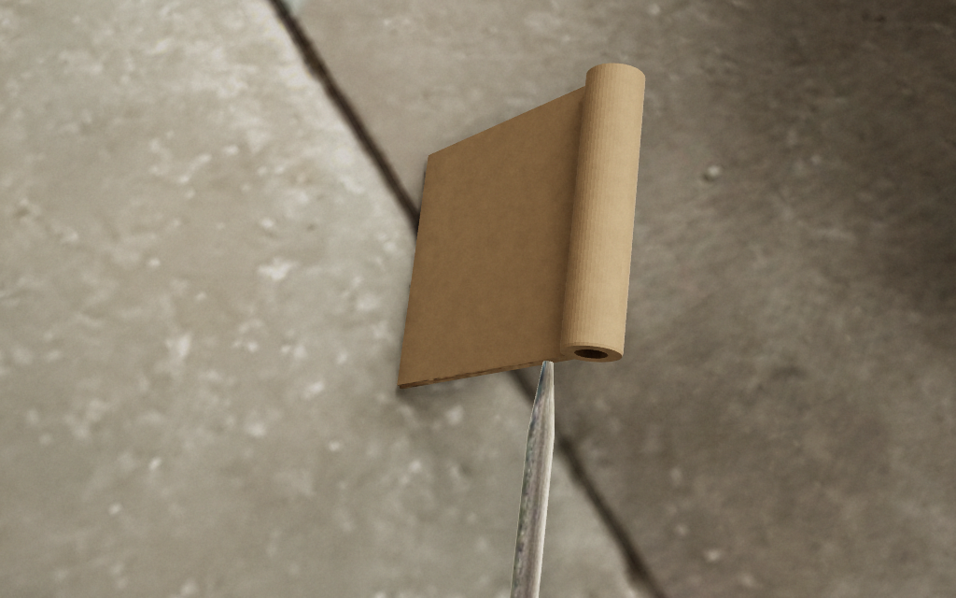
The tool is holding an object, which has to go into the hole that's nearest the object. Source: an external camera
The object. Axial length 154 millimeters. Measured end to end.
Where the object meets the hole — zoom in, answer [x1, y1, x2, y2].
[470, 310, 680, 520]
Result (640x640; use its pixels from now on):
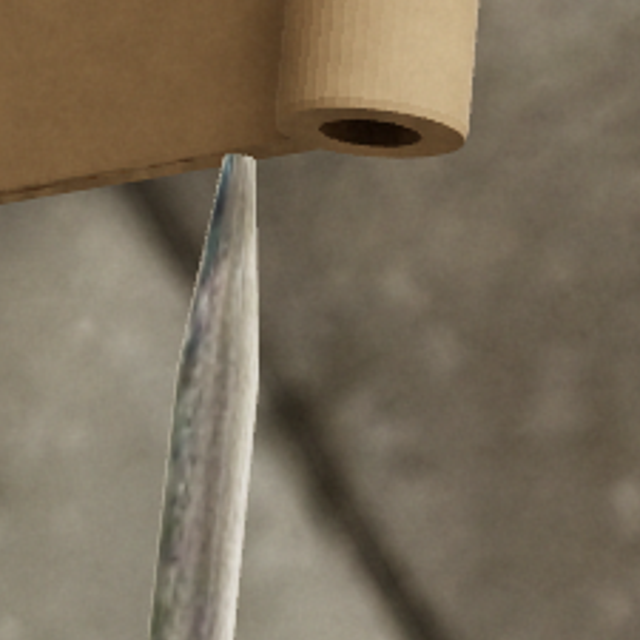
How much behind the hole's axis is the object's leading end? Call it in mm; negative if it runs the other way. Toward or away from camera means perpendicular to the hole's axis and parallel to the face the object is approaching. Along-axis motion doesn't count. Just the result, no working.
6
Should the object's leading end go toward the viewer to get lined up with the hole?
Yes
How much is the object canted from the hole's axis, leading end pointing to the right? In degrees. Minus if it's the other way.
0
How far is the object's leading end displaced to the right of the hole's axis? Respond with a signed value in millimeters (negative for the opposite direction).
-8
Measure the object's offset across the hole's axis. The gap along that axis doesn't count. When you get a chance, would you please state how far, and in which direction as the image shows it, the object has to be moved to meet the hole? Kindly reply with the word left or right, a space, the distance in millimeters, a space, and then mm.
right 8 mm
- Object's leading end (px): (239, 158)
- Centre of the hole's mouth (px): (370, 133)
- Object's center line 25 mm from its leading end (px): (199, 550)
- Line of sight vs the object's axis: 75°
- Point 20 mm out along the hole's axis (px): (342, 453)
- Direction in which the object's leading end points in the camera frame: [0.12, -0.95, 0.30]
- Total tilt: 1°
